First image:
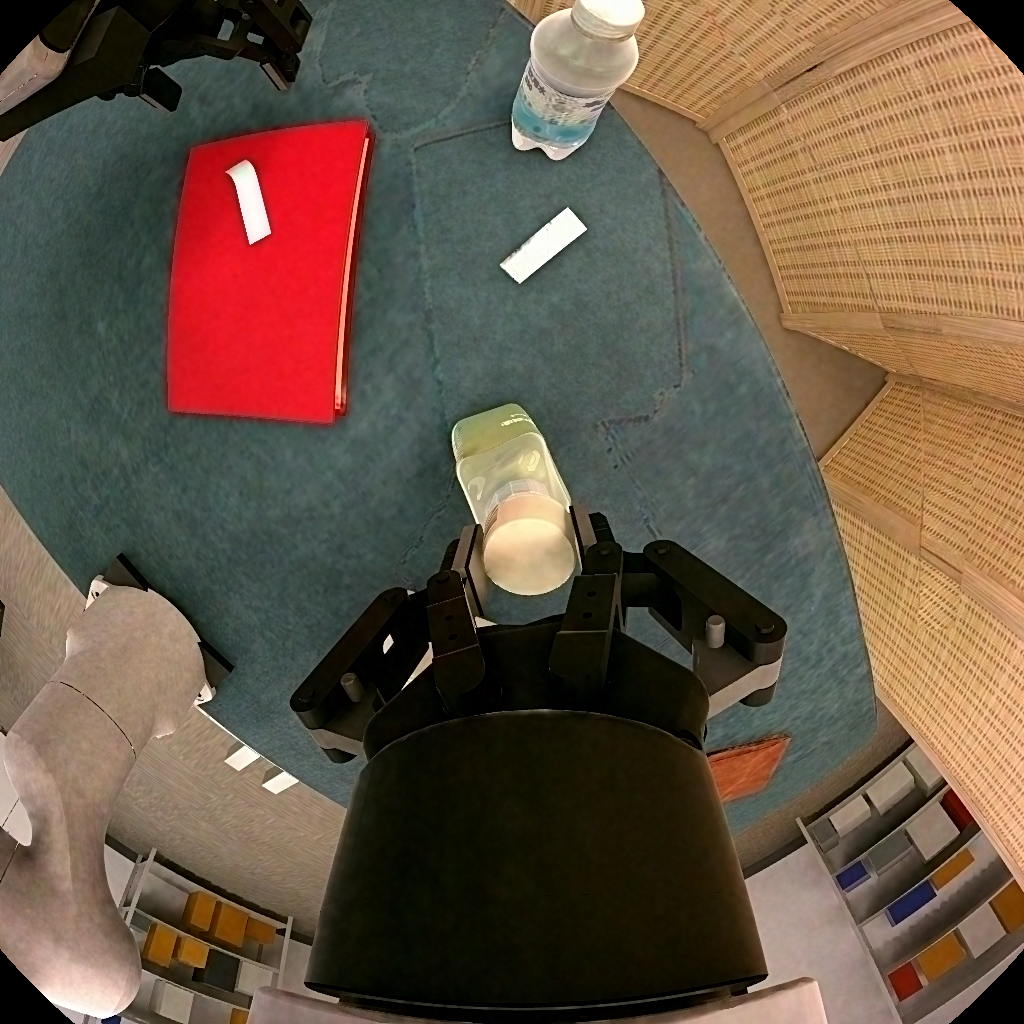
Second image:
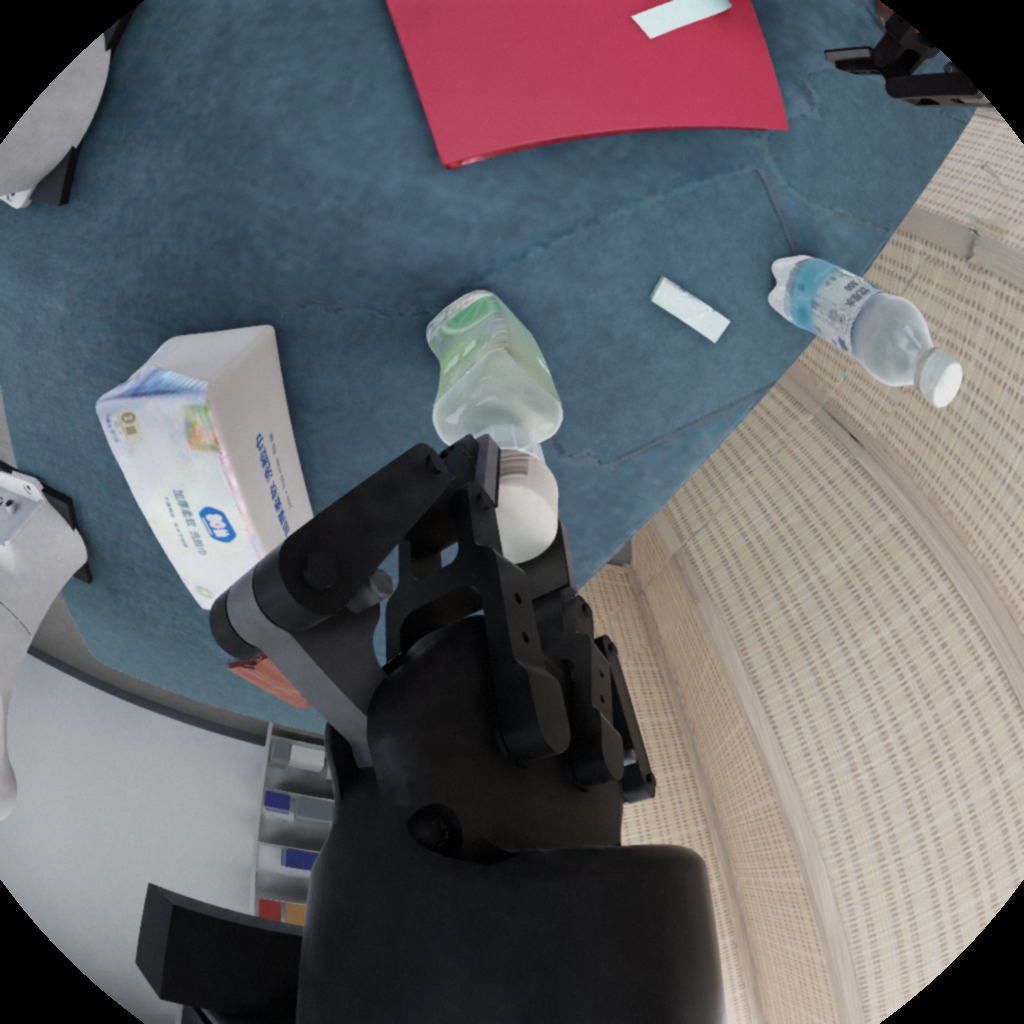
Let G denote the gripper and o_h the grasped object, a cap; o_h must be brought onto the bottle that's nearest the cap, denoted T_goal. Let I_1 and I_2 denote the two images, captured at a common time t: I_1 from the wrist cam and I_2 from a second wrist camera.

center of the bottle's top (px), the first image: [527, 525]
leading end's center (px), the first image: [529, 533]
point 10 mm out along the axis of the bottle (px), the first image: [529, 535]
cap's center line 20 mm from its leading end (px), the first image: [528, 560]
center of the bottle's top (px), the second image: [505, 481]
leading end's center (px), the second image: [506, 493]
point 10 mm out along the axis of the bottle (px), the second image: [508, 497]
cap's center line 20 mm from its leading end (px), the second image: [502, 527]
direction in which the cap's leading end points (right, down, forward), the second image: [0.07, -0.62, 0.78]
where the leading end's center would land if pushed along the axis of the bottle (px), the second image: [505, 481]
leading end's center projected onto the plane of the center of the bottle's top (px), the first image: [527, 526]

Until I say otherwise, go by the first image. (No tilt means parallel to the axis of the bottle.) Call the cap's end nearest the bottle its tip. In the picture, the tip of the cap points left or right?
right

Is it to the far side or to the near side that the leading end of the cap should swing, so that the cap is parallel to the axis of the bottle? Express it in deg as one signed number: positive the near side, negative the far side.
-5

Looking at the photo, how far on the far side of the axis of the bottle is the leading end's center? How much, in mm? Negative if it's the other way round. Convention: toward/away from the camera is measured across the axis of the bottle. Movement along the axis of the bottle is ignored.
0

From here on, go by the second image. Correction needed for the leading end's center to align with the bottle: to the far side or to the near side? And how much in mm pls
0 mm
